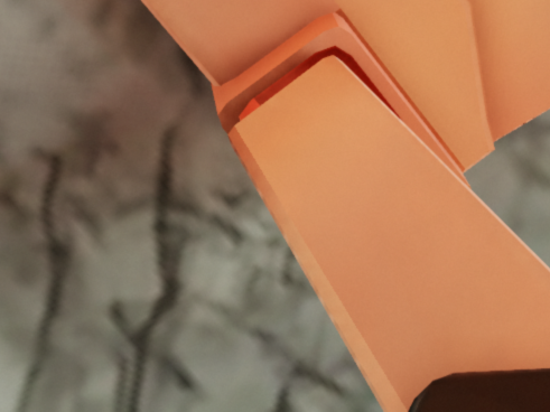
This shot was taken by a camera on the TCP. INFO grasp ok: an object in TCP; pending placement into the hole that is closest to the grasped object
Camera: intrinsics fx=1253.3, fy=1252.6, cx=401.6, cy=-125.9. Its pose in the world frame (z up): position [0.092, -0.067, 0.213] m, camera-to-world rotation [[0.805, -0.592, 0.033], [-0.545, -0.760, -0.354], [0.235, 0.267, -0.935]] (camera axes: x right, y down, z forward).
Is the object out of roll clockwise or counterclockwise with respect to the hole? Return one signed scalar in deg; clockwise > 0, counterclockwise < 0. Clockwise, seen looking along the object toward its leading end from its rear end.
3

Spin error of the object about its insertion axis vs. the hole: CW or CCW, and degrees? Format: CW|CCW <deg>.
CW 3

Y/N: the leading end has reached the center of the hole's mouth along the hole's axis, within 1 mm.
No

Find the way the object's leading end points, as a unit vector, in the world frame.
[-0.15, -0.05, -0.99]

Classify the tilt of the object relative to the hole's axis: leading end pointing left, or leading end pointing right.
Left

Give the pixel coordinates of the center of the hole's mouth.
(350,158)

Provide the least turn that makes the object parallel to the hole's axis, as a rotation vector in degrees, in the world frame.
[3, -8, 0]

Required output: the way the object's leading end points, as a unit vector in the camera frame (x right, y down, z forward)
[-0.32, -0.14, 0.94]

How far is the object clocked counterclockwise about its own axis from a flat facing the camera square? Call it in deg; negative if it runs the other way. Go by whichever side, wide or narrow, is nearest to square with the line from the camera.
-1

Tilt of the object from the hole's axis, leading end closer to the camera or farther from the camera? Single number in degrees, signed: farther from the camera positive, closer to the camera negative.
5

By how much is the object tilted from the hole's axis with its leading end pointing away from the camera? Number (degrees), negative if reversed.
5

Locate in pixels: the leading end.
(345,182)

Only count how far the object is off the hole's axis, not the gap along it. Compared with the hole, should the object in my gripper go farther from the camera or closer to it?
It should go farther from the camera.

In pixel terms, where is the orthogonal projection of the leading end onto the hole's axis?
(362,187)

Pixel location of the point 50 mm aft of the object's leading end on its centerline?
(470,346)

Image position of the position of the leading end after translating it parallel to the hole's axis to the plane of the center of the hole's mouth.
(334,153)

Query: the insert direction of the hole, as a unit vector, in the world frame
[0.00, 0.00, -1.00]
